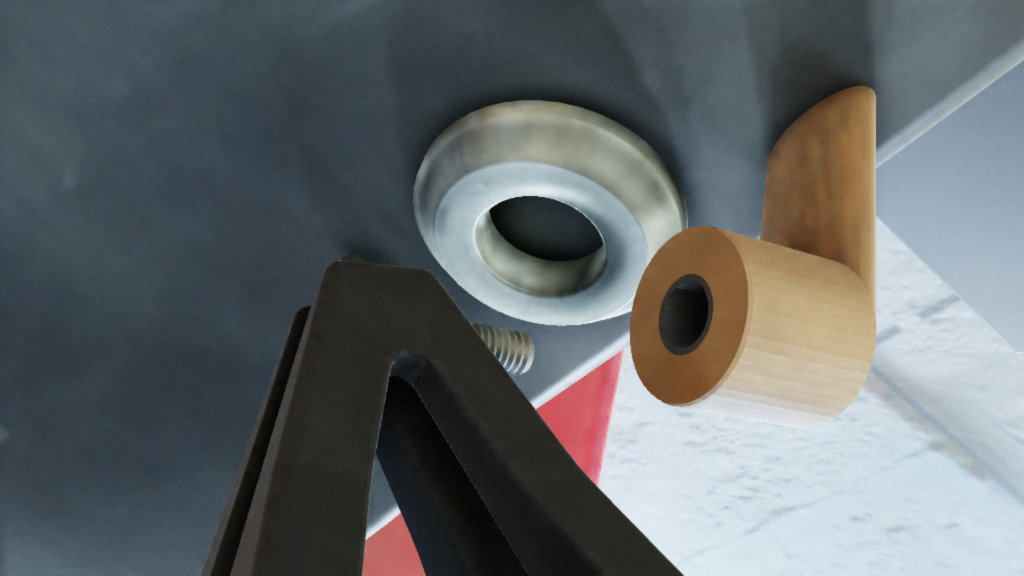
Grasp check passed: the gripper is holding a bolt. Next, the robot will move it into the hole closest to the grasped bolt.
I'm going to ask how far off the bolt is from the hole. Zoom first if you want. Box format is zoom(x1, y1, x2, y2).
zoom(390, 166, 800, 576)
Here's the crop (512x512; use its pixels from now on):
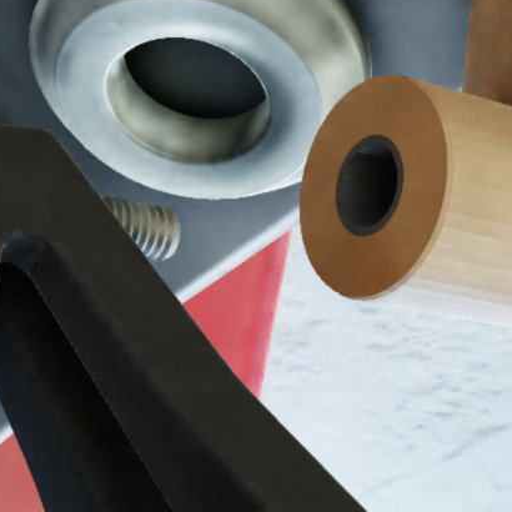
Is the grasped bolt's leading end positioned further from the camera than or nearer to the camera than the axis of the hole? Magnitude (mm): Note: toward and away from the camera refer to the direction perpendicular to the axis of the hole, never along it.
further, 22 mm
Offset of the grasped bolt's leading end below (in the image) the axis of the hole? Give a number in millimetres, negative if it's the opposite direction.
9
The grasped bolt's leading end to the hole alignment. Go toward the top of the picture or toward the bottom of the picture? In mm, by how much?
up, 9 mm
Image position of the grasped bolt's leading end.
[169, 235]
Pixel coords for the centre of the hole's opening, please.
[368, 185]
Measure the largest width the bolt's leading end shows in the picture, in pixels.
55 px
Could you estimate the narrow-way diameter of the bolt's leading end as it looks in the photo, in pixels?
25 px
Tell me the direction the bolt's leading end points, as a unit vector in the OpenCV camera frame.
[0.88, 0.19, 0.43]
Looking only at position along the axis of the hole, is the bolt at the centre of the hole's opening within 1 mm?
no
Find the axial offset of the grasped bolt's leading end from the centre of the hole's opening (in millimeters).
8 mm
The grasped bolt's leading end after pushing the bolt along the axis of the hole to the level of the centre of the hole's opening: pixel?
[231, 247]
